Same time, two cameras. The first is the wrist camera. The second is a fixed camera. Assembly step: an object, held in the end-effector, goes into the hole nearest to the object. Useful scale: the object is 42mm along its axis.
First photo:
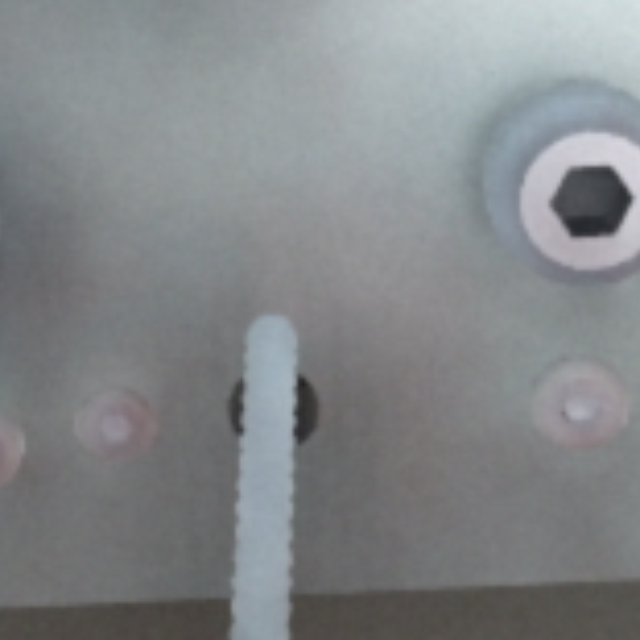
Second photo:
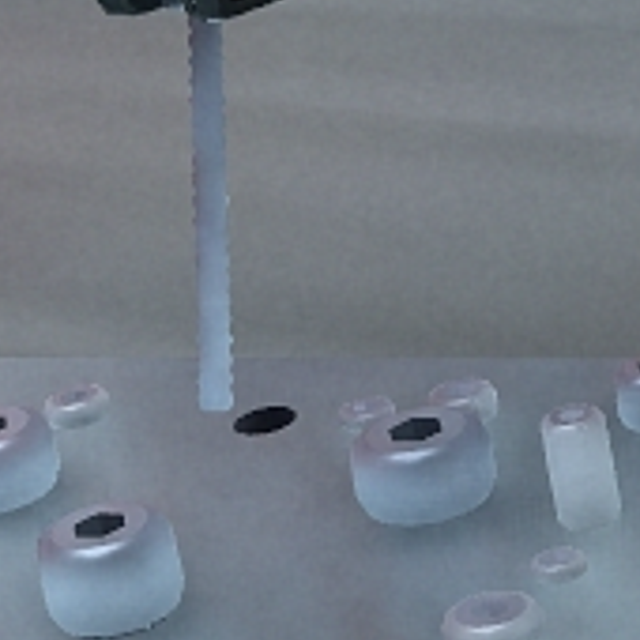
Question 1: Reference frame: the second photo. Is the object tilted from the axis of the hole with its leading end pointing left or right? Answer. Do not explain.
left
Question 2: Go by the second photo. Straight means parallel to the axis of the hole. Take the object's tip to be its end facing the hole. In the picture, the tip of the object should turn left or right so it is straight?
right
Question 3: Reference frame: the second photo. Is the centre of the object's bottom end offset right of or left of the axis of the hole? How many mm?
left, 4.2 mm
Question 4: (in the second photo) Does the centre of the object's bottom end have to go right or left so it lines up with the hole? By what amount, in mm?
right, 4.2 mm
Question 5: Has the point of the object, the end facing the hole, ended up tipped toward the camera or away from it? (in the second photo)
Toward the camera
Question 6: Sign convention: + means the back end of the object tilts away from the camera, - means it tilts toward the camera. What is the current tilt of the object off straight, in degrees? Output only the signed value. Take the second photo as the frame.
+14.5
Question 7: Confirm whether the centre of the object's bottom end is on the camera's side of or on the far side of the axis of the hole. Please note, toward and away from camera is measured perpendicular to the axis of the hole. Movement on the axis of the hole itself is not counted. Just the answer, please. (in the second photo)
camera's side
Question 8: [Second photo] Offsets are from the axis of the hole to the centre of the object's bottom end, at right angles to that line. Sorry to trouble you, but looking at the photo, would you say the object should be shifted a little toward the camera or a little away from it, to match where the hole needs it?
away
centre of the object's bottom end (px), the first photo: [272, 330]
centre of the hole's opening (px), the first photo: [273, 409]
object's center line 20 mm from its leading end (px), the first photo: [262, 565]
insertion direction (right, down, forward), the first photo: [0.05, -0.22, 0.97]
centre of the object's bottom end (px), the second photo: [216, 409]
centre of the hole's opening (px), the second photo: [265, 420]
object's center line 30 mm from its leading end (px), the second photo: [207, 86]
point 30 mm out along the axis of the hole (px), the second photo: [200, 128]
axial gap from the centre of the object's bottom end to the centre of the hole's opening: 5.0 mm
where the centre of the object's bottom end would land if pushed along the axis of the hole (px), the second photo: [227, 457]
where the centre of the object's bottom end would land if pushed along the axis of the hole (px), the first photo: [272, 302]
